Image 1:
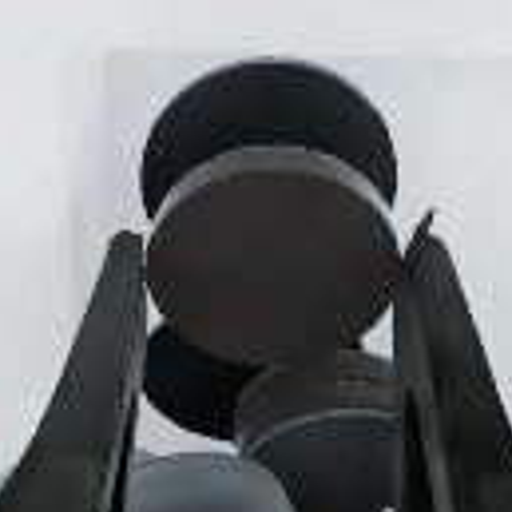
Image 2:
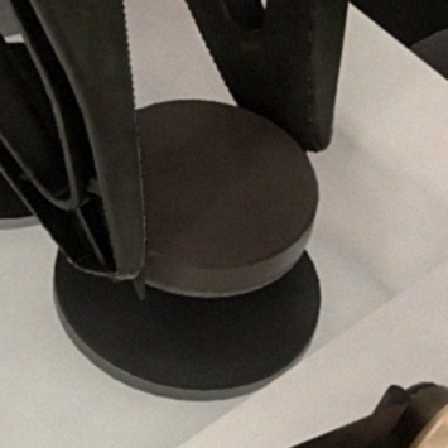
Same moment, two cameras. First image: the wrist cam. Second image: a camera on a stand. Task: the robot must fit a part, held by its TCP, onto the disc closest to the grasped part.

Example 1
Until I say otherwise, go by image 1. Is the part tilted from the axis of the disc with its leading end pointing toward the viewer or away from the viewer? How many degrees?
0°

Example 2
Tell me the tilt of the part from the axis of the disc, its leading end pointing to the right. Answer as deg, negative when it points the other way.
+1
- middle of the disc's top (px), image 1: (270, 186)
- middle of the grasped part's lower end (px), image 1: (273, 246)
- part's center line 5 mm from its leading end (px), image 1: (273, 268)
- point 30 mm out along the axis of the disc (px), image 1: (275, 311)
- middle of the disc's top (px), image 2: (187, 282)
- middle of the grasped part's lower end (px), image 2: (197, 212)
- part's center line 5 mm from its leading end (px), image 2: (201, 189)
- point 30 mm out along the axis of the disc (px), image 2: (208, 146)
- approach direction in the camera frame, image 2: [-0.05, 0.65, 0.75]
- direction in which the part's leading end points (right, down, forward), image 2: [-0.07, 0.66, 0.75]
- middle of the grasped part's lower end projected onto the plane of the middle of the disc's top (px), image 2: (186, 282)
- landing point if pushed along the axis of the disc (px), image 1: (270, 186)
